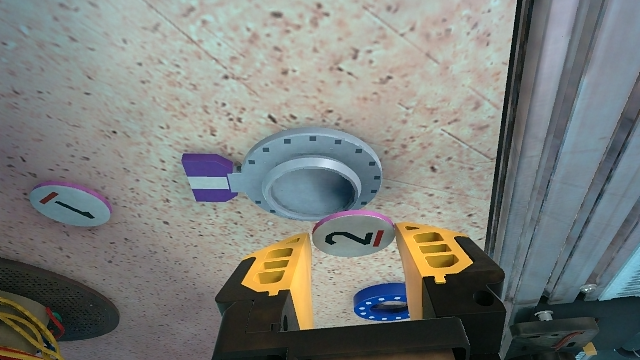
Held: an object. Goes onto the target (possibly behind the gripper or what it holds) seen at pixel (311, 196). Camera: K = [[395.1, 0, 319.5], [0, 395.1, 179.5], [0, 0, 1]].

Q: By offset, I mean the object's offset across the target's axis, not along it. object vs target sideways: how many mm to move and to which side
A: 19.7 mm, left
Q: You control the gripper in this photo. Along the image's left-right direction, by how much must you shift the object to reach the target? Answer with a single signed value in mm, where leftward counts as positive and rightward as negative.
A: +19.7 mm
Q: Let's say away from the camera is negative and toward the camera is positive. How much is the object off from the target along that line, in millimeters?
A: -8.3 mm
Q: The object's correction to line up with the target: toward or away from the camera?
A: Toward
